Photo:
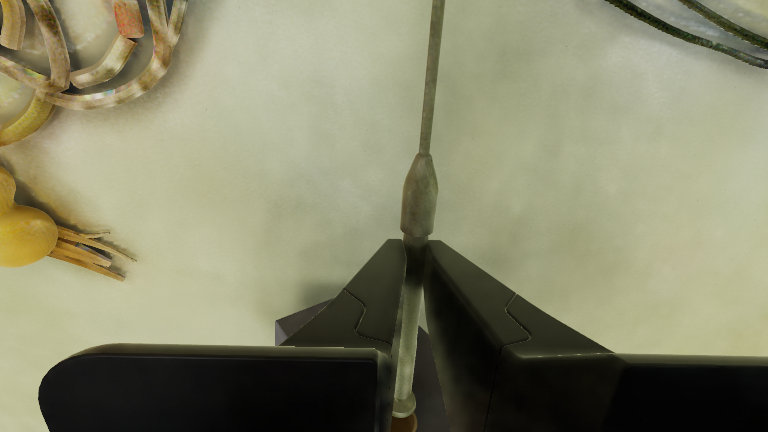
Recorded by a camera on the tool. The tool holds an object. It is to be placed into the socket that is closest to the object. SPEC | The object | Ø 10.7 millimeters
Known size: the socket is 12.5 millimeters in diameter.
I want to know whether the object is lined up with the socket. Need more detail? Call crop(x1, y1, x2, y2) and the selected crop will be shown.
crop(310, 272, 470, 432)
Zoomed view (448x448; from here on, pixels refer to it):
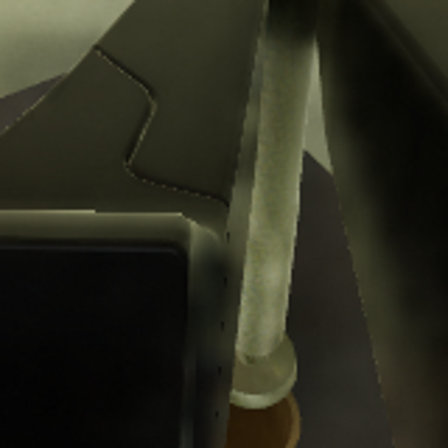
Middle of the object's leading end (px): [250, 375]
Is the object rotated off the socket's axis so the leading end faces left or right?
Right
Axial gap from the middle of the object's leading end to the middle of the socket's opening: 1.2 mm
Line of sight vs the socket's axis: 35°
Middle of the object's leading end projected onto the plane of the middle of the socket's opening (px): [248, 382]
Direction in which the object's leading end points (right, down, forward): [-0.04, 0.86, 0.51]
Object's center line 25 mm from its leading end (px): [264, 231]
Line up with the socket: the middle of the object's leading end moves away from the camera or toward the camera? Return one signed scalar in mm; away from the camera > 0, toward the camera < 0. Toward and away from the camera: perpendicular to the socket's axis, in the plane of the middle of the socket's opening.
-4.5
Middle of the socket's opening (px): [239, 414]
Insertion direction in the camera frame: [-0.13, 0.86, 0.49]
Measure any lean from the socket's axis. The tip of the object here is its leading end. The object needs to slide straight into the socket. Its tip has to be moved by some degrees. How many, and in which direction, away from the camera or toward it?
2 degrees, toward the camera.
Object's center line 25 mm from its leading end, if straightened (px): [284, 228]
